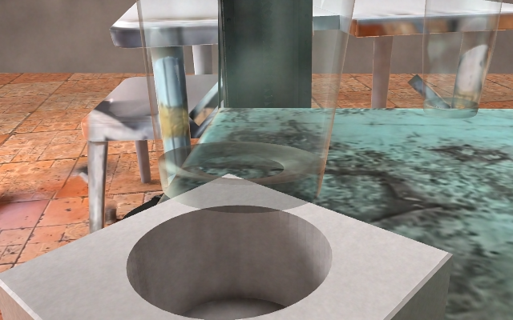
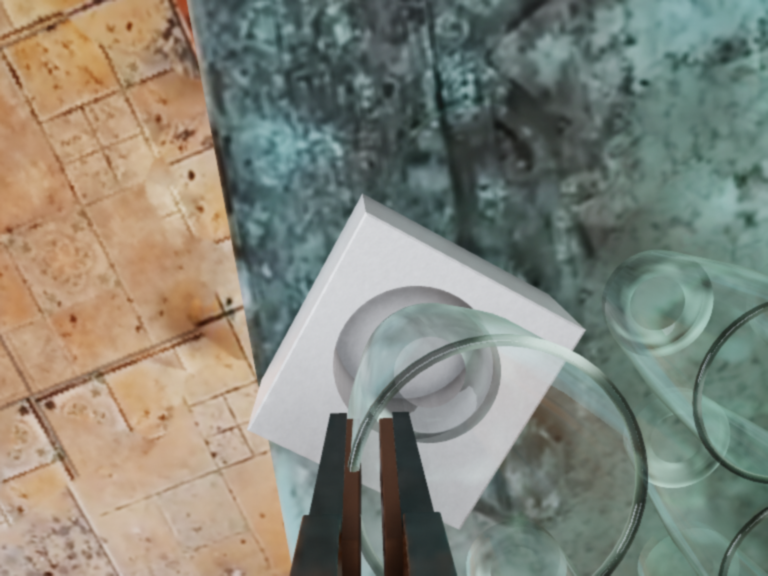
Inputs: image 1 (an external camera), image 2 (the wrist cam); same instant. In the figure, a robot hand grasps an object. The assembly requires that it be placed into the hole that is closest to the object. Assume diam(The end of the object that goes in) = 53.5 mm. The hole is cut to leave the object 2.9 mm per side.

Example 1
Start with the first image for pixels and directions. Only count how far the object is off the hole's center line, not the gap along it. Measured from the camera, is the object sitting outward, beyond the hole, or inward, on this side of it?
Outward
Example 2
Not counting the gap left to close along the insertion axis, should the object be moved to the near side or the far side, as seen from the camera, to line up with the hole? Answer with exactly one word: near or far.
near
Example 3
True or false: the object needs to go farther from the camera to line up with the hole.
False
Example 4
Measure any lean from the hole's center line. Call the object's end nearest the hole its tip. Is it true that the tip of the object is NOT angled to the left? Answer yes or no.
no
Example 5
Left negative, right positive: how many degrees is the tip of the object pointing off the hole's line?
-4°
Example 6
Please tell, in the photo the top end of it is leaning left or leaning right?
right
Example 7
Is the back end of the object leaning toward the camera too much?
No
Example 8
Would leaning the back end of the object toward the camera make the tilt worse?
No
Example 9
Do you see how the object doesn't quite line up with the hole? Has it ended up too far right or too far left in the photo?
It's ended up too far right.
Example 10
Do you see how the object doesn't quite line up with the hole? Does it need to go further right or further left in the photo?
It needs to go further left.
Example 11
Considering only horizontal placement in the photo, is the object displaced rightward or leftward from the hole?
It's displaced rightward.
